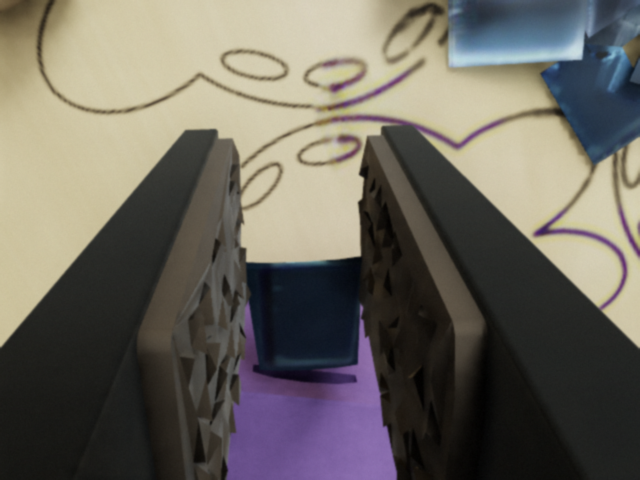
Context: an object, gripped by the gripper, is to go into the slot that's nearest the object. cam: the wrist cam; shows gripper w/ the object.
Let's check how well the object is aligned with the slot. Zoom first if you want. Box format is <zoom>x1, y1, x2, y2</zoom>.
<zoom>160, 200, 440, 480</zoom>
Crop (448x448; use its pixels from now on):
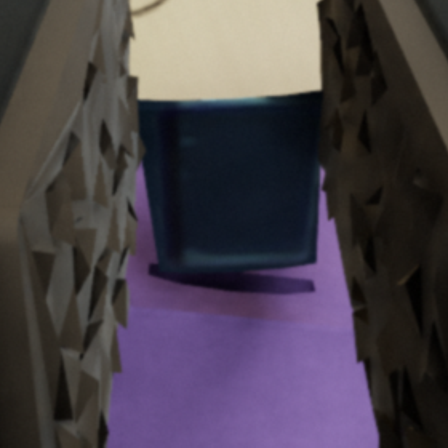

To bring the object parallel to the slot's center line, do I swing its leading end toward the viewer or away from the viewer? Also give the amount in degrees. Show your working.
If it were straight, the object would be seen about 56° from end-on
It's seen about 33° from end-on
Its tail end leans 56 - 33 = 23° toward the viewer, so its leading end points away from the viewer
Answer: 23 deg toward

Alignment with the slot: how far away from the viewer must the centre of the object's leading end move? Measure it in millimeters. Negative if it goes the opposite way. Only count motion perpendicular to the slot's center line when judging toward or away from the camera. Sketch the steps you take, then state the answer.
Leading end at [238, 266], slot at [232, 281]
Gap along the axis ≈ 5.2 mm
Pushed straight in, it lands at [230, 309]
Its miss has a component of 27.8 px toward the viewer
Scale that way ≈ 5.81 px/mm
Offset = 27.8 / 5.81 = 4.8 mm
Answer: 4.8

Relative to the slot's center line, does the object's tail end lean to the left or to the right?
Left

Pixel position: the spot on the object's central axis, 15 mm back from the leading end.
[232, 172]

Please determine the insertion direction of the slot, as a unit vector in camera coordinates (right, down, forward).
[-0.16, 0.91, 0.39]

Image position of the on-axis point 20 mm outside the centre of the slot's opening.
[262, 113]

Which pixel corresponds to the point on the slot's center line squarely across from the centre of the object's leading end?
[239, 240]
